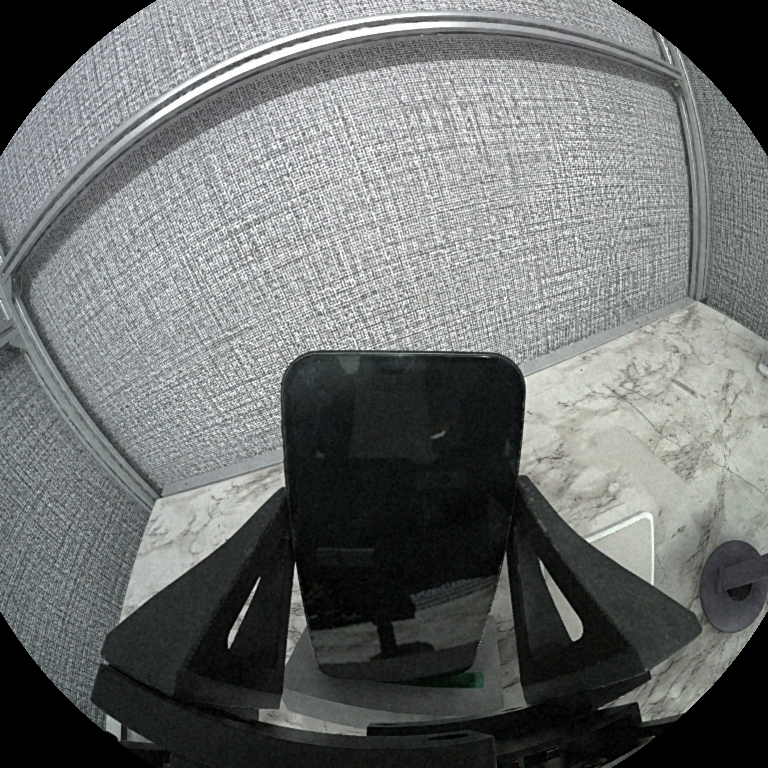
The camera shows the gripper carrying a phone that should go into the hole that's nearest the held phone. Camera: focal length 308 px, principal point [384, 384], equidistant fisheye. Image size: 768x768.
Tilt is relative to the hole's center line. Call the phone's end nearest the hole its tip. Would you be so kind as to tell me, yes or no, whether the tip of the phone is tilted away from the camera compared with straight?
No
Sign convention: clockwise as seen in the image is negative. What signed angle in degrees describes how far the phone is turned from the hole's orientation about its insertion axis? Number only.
10.0
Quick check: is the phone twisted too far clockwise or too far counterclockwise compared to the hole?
counterclockwise
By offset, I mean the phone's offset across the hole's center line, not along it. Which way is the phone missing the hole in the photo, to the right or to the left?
It's missing it to the left.
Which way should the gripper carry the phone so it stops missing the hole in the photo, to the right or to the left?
It should carry it to the right.
